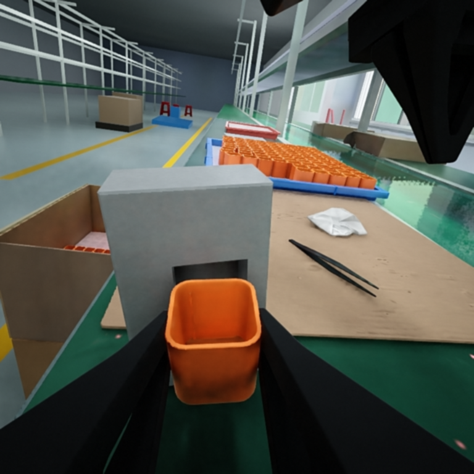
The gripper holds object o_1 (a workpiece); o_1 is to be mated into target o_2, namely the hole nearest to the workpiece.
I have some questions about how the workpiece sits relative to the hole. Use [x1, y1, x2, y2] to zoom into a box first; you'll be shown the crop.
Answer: [110, 210, 300, 400]
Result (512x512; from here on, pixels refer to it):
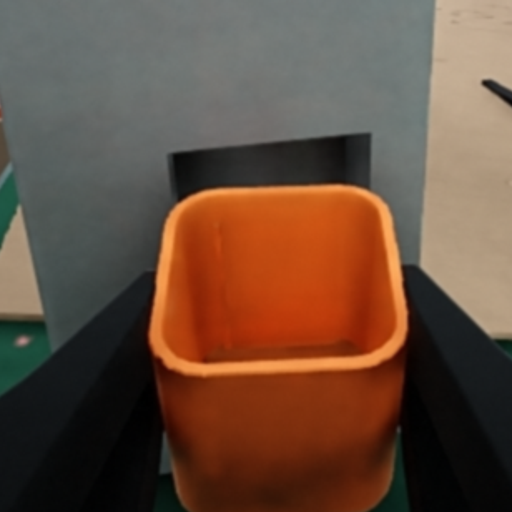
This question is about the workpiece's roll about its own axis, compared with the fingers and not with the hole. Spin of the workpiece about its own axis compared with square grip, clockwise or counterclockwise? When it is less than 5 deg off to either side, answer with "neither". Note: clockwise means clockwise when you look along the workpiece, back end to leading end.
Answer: neither
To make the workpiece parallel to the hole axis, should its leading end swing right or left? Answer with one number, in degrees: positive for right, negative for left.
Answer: -8
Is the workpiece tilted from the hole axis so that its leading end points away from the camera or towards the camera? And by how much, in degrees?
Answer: 6 deg towards
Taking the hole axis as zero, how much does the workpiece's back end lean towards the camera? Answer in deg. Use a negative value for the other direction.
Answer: -6
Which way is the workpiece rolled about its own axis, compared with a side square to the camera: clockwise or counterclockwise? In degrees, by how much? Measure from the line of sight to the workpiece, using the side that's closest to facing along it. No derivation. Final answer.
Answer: 1 deg counterclockwise
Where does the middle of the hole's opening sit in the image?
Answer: [275, 233]
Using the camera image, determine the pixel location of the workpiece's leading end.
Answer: [281, 267]
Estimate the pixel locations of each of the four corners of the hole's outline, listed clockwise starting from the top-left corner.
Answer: [166, 152], [371, 131], [367, 302], [186, 328]
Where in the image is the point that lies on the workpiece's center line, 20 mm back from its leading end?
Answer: [282, 374]
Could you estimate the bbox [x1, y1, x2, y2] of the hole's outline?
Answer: [166, 131, 371, 328]
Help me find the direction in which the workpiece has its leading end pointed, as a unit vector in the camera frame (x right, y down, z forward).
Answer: [-0.07, -0.54, 0.84]
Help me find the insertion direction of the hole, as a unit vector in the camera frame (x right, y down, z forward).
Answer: [-0.20, -0.43, 0.88]
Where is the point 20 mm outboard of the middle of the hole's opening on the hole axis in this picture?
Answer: [292, 316]
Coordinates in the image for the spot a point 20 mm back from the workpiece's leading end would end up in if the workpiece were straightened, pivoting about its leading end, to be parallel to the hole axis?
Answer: [300, 361]
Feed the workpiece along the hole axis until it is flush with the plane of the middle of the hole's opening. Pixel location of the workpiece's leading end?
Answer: [274, 234]
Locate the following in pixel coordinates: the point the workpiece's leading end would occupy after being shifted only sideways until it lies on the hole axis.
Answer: [282, 267]
